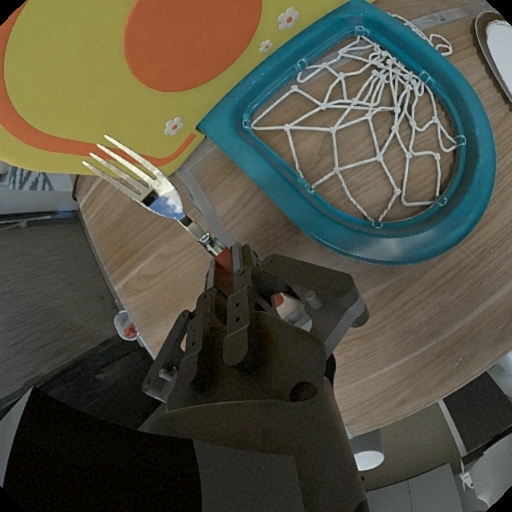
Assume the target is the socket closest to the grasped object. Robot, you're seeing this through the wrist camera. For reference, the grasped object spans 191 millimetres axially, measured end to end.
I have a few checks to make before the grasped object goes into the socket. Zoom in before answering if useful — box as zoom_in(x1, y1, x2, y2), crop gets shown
zoom_in(230, 270, 330, 370)
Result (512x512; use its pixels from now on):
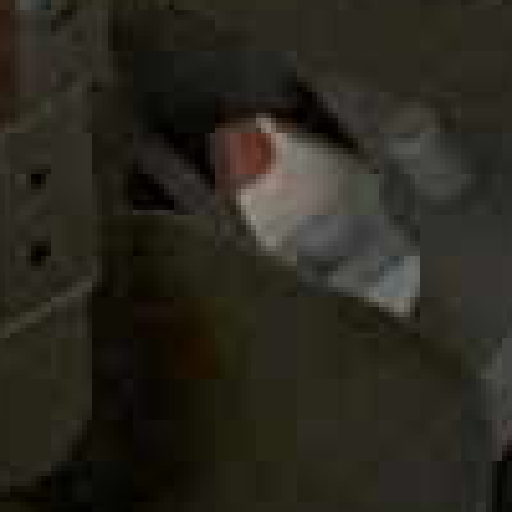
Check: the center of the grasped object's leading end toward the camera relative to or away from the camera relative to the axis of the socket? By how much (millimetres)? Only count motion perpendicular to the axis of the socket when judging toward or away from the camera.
Away, 10.2 mm
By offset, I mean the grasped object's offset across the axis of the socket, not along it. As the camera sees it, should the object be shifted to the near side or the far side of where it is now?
the near side
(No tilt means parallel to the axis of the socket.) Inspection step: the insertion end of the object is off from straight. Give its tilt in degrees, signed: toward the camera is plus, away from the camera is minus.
-10°
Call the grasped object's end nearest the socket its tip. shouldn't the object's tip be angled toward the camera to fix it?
yes
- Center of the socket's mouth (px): (335, 244)
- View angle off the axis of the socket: 45°
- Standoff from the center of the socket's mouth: 19.2 mm
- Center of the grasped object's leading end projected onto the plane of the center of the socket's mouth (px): (308, 219)
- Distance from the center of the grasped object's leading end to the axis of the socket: 10.2 mm
